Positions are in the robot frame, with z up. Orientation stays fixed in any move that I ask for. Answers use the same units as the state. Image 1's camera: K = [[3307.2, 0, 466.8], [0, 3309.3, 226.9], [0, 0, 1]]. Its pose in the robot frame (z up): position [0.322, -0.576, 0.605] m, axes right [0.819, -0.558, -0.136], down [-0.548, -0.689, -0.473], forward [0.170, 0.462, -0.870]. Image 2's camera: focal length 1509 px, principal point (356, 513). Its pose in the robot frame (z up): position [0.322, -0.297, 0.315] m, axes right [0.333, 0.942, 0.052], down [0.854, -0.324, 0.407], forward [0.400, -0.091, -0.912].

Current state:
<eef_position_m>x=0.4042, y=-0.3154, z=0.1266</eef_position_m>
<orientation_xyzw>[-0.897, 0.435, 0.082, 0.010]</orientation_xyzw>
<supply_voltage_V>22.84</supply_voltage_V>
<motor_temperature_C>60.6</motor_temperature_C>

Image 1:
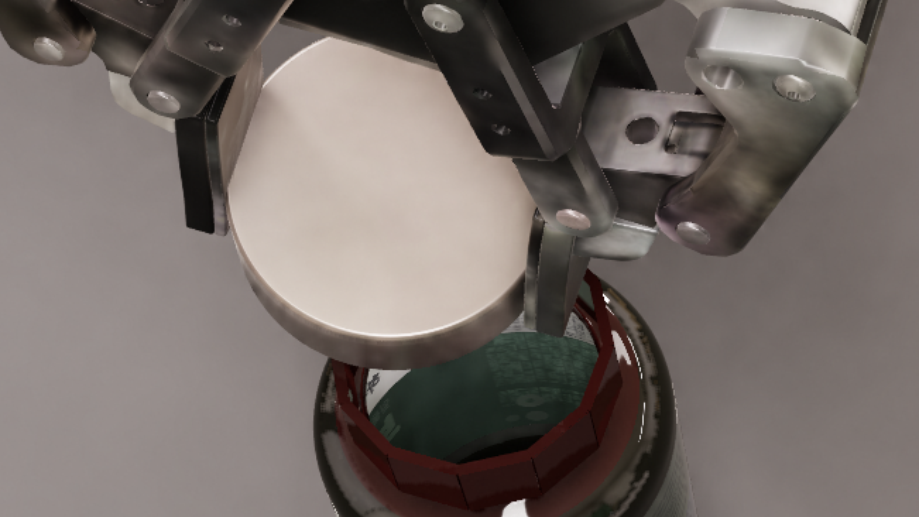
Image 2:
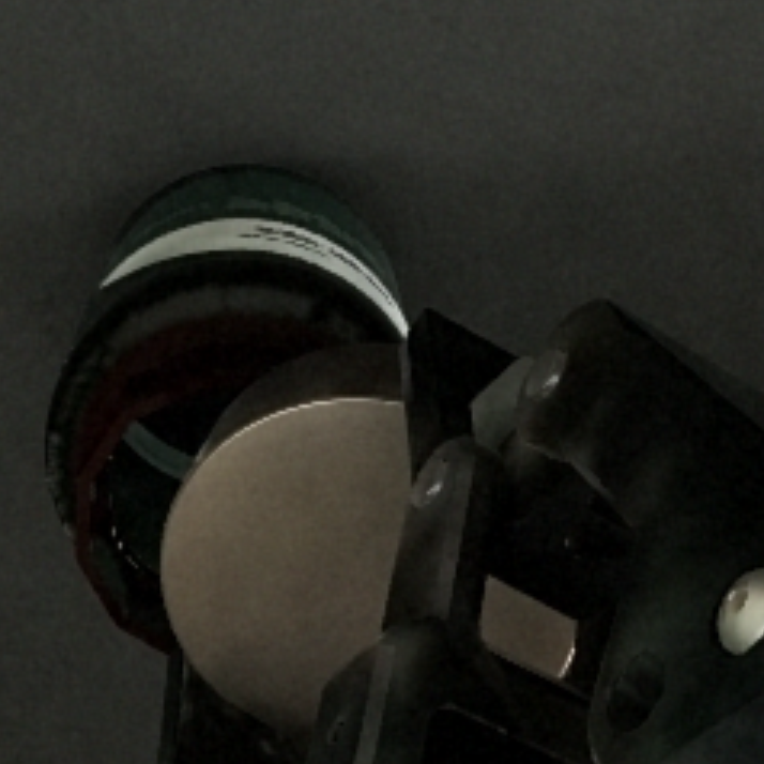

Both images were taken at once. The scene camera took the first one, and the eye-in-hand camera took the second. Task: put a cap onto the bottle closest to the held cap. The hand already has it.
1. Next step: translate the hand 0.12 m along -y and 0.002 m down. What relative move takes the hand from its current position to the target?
x=0.0000, y=-0.1200, z=-0.0020
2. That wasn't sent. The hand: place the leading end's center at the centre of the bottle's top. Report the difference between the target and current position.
x=-0.0016, y=-0.0214, z=-0.0123
